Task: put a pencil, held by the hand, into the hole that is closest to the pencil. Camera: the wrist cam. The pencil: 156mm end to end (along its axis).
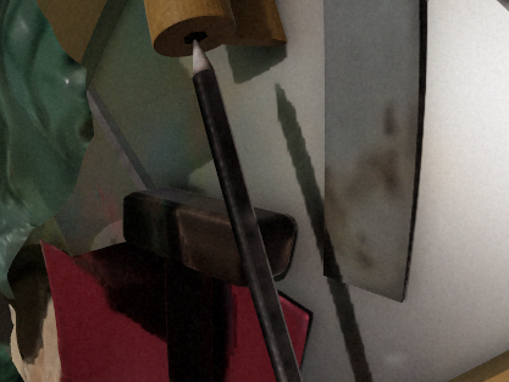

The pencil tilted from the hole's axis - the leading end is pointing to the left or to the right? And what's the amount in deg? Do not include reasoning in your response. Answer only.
0.8° left

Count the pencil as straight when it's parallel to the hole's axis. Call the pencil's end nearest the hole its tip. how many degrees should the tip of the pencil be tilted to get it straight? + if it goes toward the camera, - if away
+3.9°

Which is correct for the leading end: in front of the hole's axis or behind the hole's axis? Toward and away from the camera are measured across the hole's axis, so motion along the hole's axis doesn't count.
in front

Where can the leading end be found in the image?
(195, 40)

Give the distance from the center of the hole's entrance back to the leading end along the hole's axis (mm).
5.9

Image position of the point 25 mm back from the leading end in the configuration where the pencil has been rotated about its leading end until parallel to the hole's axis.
(213, 115)
